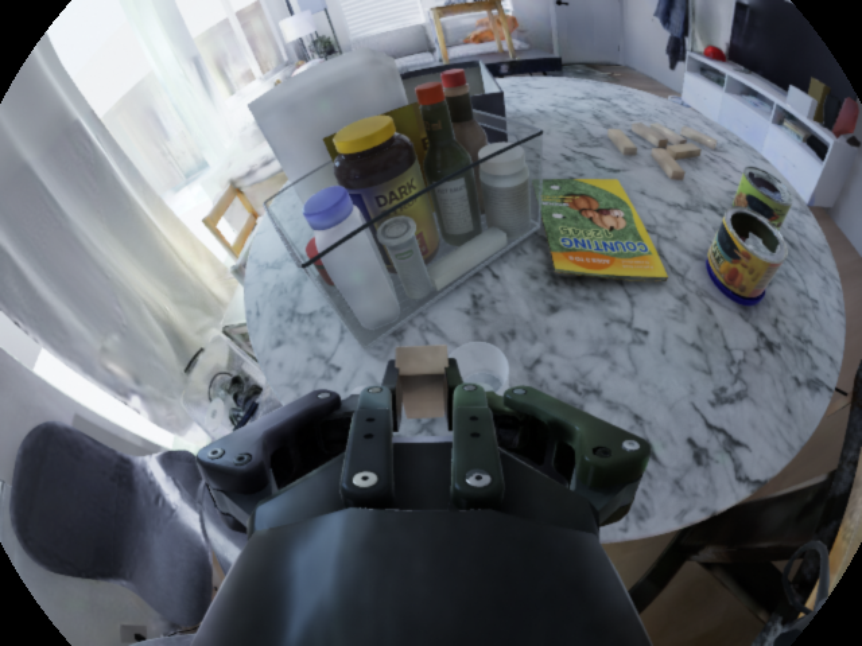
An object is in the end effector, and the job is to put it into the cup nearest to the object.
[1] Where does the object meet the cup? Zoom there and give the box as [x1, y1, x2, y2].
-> [260, 250, 560, 550]
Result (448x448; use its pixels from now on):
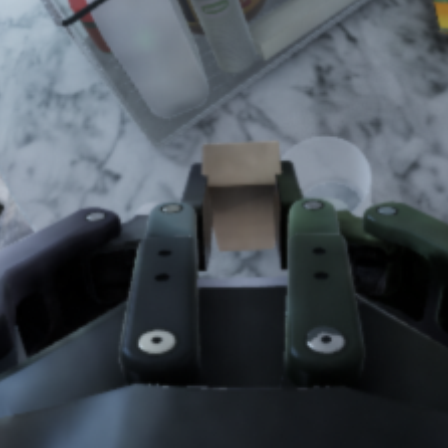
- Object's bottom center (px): x=245, y=234
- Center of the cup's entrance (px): x=322, y=178
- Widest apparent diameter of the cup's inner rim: 93 px
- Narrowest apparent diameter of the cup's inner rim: 83 px
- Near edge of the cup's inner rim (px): x=340, y=217
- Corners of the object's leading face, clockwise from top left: x=217, y=220, x=272, y=217, x=274, y=249, x=218, y=252
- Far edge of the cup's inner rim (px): x=305, y=141
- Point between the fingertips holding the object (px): x=243, y=190
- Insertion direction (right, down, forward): [0.21, 0.56, 0.80]
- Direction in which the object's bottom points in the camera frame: [0.00, 0.52, 0.85]
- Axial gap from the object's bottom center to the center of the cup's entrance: 7 mm
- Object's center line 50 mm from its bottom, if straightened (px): x=214, y=188
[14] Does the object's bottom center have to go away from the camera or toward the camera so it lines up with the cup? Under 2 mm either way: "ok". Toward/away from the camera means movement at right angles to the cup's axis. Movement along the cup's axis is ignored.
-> Away
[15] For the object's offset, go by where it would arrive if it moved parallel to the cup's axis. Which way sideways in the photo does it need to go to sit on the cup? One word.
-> right
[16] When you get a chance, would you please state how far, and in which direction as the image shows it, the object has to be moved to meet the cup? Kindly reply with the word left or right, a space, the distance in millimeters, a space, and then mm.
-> right 43 mm
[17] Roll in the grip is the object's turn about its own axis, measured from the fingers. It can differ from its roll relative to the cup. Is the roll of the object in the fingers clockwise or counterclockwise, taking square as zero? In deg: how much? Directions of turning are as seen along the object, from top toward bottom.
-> Counterclockwise, 2°
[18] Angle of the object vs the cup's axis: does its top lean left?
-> No
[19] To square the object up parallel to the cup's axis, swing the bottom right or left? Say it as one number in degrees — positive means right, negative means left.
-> 10
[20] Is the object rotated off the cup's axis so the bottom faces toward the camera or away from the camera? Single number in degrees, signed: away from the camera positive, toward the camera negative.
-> 7
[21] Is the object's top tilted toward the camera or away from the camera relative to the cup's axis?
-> Toward
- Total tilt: 12°
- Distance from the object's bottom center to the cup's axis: 45 mm
